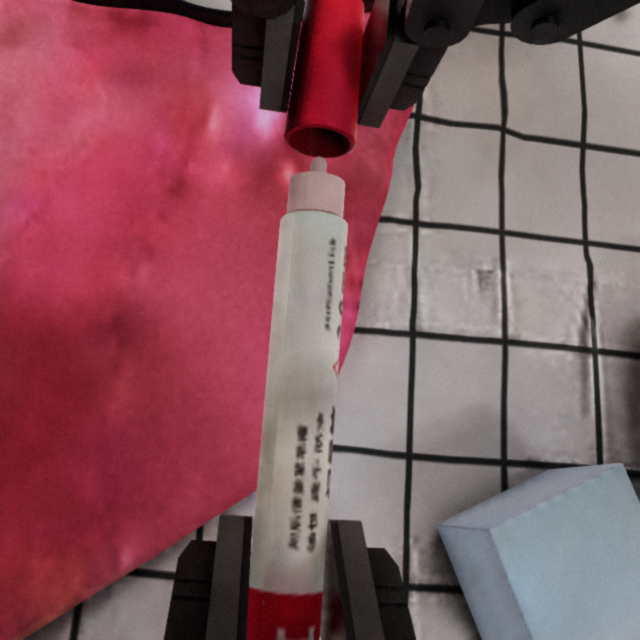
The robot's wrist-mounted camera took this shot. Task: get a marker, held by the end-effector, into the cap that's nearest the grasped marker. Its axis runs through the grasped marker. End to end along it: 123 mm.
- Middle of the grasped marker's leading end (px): [319, 157]
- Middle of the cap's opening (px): [319, 142]
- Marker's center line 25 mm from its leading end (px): [311, 263]
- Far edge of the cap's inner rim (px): [318, 156]
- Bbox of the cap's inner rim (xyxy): [289, 127, 350, 156]

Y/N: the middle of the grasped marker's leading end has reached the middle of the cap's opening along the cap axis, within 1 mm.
No
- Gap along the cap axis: 3.5 mm
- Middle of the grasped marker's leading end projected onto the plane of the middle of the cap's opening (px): [320, 142]
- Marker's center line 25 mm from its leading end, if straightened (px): [307, 262]

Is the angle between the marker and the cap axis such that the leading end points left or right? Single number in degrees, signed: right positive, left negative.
-2

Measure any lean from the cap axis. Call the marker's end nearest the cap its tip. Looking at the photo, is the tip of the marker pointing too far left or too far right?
It's pointing too far left.

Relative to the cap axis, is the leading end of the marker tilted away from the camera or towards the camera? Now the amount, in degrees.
2° towards
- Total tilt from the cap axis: 3°
